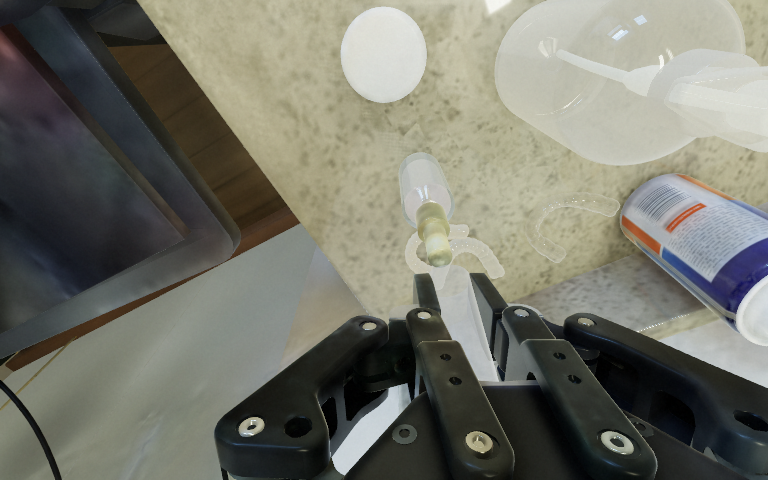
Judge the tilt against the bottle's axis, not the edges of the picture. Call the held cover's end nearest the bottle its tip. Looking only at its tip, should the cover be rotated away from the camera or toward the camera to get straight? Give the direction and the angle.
Away from the camera, 9.7°
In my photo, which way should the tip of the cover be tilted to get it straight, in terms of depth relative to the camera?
Away from the camera
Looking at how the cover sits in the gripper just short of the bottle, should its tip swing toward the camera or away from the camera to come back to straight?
Its tip should swing 9.7° away from the camera.
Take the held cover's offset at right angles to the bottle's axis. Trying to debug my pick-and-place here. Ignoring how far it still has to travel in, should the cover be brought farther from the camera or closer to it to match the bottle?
Closer
